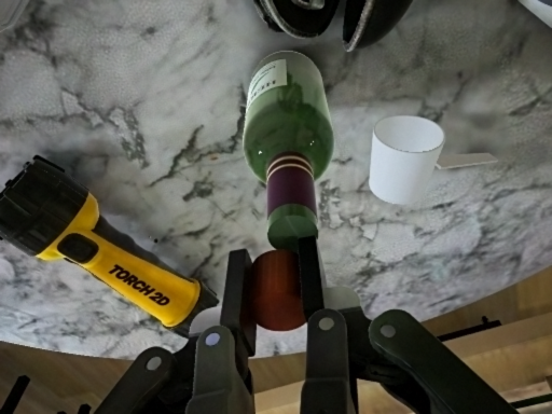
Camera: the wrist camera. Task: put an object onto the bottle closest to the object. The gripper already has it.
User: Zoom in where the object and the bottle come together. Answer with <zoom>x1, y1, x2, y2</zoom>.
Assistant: <zoom>210, 150, 360, 300</zoom>
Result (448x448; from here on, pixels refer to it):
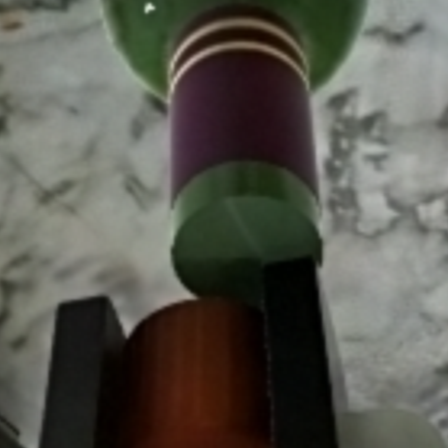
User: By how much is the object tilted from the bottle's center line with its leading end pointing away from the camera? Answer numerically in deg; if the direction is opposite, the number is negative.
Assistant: -0.8
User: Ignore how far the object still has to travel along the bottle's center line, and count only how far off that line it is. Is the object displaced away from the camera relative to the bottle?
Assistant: Yes
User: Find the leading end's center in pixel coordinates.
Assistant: (209, 360)
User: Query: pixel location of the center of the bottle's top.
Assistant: (247, 255)
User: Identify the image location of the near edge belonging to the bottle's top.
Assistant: (246, 194)
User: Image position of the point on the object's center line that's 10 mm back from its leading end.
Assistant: (209, 415)
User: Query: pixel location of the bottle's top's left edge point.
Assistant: (170, 257)
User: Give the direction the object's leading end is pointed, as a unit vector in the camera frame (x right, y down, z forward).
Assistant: [0.00, -0.61, 0.80]
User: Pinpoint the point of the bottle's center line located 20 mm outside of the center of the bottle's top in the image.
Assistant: (252, 362)
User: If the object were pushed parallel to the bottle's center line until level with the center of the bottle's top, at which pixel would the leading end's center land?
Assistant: (208, 329)
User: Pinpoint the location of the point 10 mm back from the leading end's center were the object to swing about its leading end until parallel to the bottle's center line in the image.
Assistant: (209, 414)
